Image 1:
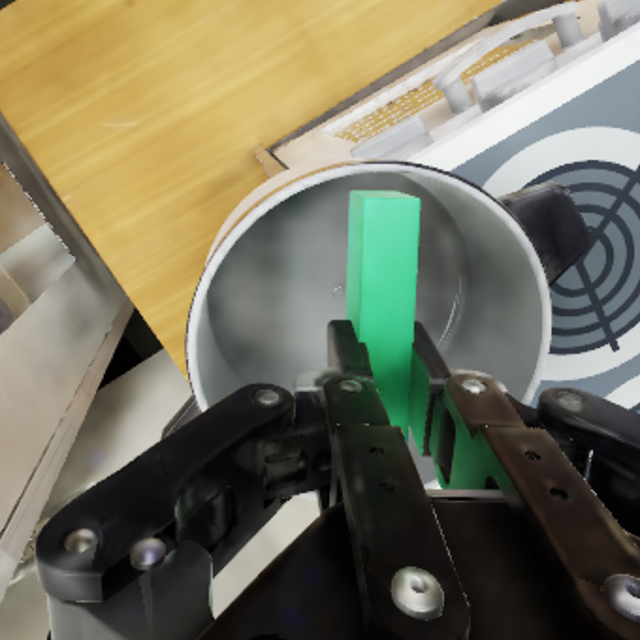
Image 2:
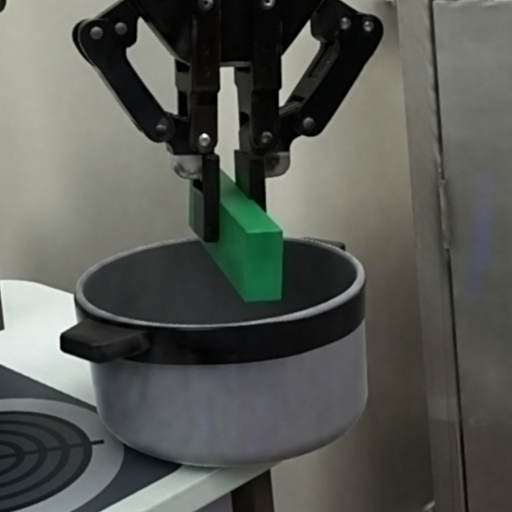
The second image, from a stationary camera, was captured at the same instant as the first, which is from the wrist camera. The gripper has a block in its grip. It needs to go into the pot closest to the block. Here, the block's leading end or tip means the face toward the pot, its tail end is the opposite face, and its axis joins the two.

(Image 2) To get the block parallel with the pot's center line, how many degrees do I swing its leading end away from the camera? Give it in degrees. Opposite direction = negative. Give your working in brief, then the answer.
If it were straight, the block would be seen about 73° from end-on
It's seen about 69° from end-on
Its tail end leans 73 - 69 = 4° toward the camera, so its leading end points away from the camera
Final answer: -4

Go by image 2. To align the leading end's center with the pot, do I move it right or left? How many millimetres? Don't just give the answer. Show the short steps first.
Leading end at [230, 259], pot at [215, 274]
Gap along the axis ≈ 8.6 mm
Pushed straight in, it lands at [232, 279]
Its miss has a component of 15.9 px right
Scale that way ≈ 2.32 px/mm
Offset = 15.9 / 2.32 = 6.9 mm
Final answer: Left, 6.9 mm

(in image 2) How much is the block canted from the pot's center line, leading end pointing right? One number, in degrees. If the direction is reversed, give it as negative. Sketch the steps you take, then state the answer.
Leading end at [230, 259]
20 mm back along its center line: [230, 215]
If it were straight, that would be at [225, 214]
The difference has a component of 5.0 px right
At about 2.36 px/mm, that's 5.0 / 2.36 = 2.1 mm
Its tail end leans asin(2.1 / 20) = 6° that way, so its leading end points left
Final answer: -6

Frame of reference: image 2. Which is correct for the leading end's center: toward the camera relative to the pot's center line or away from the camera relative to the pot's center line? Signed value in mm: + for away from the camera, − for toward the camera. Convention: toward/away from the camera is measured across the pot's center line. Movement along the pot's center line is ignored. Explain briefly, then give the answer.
Image 2: leading end at [230, 259], pot at [215, 274]
Image 1: leading end at [368, 333], pot at [374, 348]
Let g be the gap along the axis, d the offset away from image 2's camera, and s the offset to the right in image 2
s ≈ 6.9 mm
In image 2 it looks 5.8 mm out along the axis: 0.95 g + 0.31 d = 5.8
In image 1 it looks 0.9 mm across the axis (right is positive): -0.73 d - 0.69 s = 0.9
Solving: g = 8.6 mm, d = -7.8 mm
Final answer: -7.8
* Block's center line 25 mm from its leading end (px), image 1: [383, 361]
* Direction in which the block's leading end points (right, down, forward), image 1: [0.01, -0.16, 0.99]
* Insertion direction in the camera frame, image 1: [-0.08, -0.24, 0.97]
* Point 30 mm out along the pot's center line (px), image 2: [208, 207]
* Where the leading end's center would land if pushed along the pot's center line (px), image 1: [361, 322]
